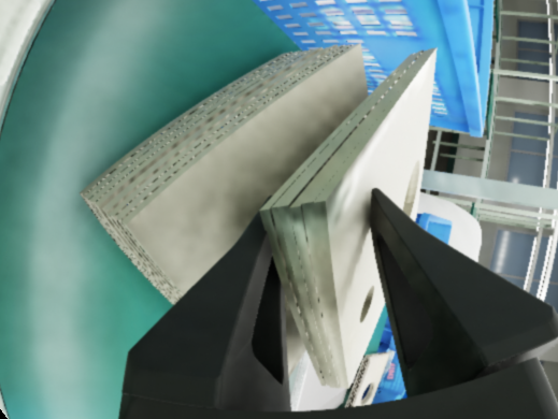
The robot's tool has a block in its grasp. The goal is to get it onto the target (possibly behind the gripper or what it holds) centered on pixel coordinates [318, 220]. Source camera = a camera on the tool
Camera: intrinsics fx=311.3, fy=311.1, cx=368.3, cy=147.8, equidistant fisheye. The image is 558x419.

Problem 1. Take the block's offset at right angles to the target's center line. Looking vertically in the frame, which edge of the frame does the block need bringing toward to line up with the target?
The bottom edge
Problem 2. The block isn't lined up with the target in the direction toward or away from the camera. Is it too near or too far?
Too far
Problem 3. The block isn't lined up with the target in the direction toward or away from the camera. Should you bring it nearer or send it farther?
Nearer
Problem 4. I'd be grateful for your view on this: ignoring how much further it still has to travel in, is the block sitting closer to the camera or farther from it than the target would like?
farther
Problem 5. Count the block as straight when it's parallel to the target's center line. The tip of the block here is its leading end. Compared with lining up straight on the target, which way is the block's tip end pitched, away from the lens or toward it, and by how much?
Toward the lens, 8°
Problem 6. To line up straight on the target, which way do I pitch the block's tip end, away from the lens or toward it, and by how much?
Away from the lens, 8°
